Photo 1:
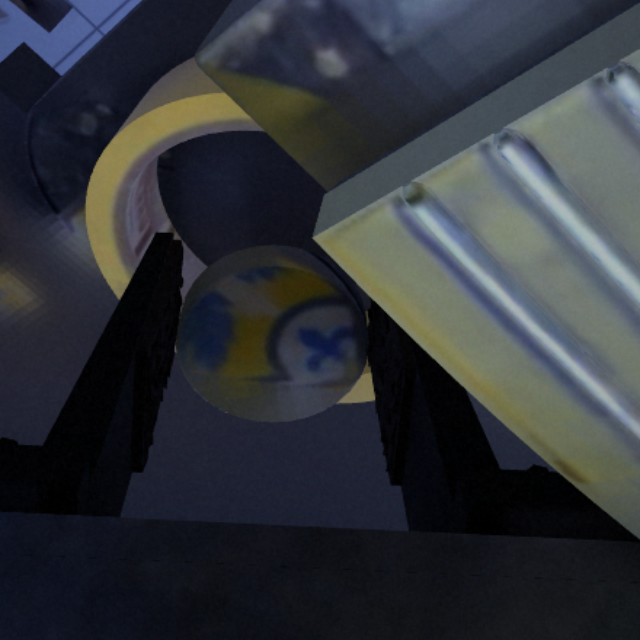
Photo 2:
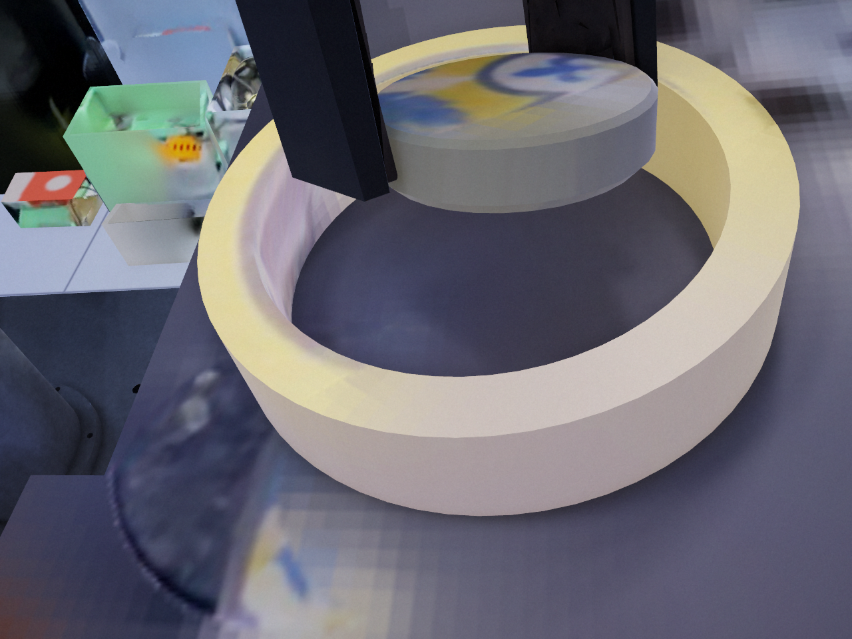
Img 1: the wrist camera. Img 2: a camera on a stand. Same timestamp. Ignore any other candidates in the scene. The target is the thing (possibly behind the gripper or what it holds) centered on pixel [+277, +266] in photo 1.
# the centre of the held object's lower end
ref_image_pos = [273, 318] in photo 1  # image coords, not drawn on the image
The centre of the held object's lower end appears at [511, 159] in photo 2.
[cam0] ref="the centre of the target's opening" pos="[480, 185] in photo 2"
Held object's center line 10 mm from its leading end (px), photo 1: [272, 347]
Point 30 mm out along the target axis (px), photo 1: [241, 369]
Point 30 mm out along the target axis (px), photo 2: [453, 27]
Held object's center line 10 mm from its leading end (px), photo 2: [508, 96]
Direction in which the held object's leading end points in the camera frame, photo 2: [0.10, 0.84, 0.53]
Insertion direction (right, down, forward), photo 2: [0.18, 0.64, 0.74]
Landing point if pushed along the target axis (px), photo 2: [517, 201]
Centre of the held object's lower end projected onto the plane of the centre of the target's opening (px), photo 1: [283, 290]

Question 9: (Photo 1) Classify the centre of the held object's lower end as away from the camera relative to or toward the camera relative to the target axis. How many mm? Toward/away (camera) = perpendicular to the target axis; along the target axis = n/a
Away, 7 mm

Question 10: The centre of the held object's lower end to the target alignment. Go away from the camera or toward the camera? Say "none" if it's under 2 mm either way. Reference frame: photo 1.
Toward

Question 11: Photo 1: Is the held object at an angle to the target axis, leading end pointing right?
No

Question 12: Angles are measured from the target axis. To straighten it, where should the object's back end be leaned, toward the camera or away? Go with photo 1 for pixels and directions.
It should be leaned away from the camera.
